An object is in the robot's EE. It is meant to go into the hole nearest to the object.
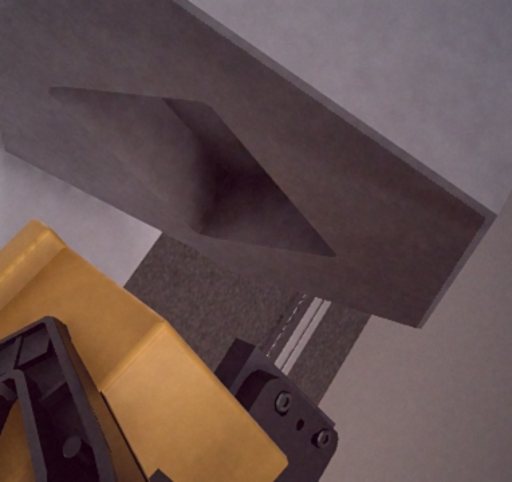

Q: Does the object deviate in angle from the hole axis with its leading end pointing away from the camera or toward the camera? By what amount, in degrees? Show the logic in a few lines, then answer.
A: If it were straight, the object would be seen about 85° from end-on
It's seen about 86° from end-on
Its tail end leans 86 - 85 = 1° away from the camera, so its leading end points toward the camera
Final answer: toward, 1 degree

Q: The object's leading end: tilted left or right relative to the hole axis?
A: right

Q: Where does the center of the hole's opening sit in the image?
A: (192, 177)

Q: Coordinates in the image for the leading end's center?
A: (163, 339)

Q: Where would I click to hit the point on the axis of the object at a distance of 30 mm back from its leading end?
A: (50, 459)

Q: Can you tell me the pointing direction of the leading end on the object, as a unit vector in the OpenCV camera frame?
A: [0.70, -0.71, 0.12]

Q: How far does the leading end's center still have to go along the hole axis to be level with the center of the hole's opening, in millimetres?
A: 30.6 mm

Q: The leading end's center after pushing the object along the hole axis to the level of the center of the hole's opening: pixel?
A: (245, 206)
